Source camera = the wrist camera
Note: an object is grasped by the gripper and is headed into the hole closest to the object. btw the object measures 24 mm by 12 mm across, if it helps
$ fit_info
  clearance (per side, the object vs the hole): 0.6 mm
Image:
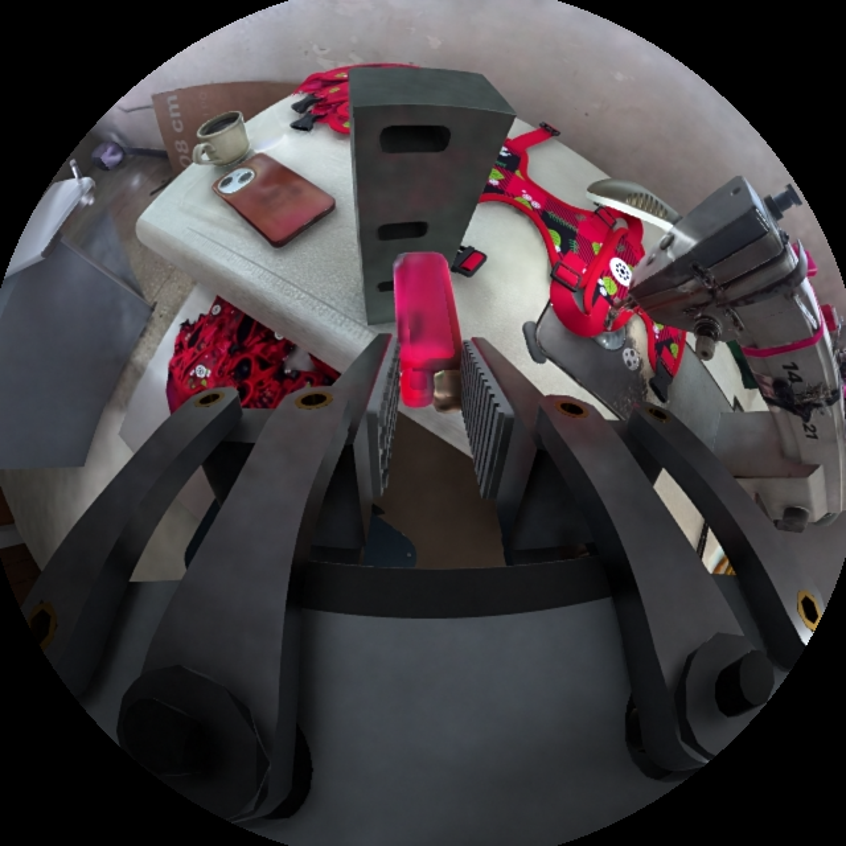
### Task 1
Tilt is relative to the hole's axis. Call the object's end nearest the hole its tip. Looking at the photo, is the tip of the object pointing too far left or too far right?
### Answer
It's pointing too far right.
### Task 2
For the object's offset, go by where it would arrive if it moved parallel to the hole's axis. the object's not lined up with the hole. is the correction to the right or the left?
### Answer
to the left
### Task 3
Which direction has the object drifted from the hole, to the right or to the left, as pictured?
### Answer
It has drifted to the right.
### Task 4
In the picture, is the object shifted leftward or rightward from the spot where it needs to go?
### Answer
It's shifted rightward.
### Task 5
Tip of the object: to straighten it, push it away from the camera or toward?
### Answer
Toward
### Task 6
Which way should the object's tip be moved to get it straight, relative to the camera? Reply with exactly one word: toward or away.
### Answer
toward
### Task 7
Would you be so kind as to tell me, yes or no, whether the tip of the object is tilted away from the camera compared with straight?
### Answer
Yes
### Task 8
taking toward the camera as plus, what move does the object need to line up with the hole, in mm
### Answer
-2.6 mm
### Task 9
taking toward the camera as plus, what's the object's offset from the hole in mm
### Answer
+2.6 mm
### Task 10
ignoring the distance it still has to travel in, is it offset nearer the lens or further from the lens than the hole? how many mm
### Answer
nearer the lens, 2.6 mm
